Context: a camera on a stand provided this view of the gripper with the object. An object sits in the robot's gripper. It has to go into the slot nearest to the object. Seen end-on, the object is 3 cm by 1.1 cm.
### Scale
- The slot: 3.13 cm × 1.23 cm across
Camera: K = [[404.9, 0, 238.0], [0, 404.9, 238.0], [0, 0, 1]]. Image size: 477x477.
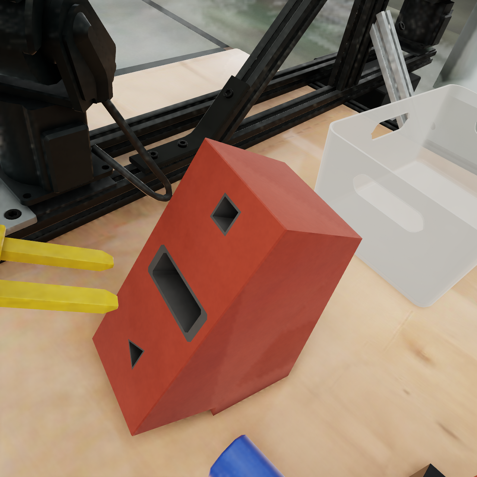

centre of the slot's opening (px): (175, 291)
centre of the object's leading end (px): (115, 281)
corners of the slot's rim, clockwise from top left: (164, 250), (202, 311), (186, 334), (151, 273)
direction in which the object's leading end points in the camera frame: [0.87, 0.15, 0.47]
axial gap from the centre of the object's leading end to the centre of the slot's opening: 27.3 mm
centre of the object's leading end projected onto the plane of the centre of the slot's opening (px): (181, 279)

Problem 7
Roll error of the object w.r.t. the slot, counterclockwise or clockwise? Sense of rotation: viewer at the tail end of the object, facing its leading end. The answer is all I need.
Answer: counterclockwise

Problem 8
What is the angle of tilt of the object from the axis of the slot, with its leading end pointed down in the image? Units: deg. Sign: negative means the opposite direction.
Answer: 8

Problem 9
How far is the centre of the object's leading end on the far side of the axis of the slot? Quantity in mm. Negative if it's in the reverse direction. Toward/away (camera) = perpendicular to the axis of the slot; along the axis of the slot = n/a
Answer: -4.2

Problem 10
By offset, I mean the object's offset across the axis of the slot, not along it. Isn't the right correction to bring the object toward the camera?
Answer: No

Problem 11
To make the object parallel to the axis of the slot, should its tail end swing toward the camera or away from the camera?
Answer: toward

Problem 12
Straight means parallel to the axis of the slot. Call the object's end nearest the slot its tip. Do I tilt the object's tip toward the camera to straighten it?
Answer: No.
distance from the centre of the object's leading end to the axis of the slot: 5.9 mm
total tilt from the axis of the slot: 19 degrees
